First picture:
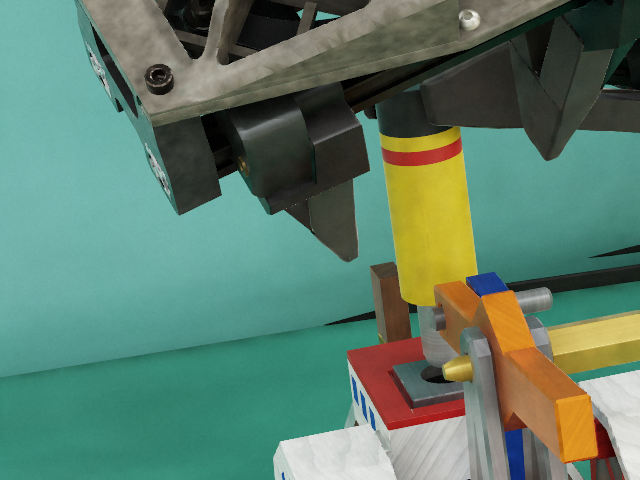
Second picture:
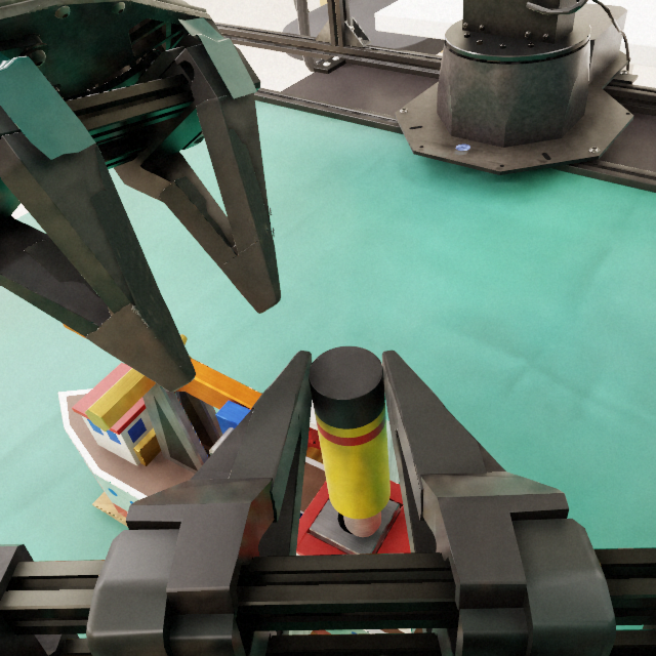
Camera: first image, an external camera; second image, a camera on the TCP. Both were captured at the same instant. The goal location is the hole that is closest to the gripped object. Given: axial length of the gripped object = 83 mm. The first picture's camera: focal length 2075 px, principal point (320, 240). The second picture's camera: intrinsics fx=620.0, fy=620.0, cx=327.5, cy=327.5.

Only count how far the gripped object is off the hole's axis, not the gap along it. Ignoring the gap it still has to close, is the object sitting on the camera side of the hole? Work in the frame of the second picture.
Yes
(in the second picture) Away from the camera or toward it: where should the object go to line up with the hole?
Away from it
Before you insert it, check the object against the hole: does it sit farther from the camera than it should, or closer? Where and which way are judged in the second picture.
Closer
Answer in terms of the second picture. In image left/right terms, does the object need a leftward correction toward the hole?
Yes
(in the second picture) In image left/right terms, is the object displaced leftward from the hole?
No
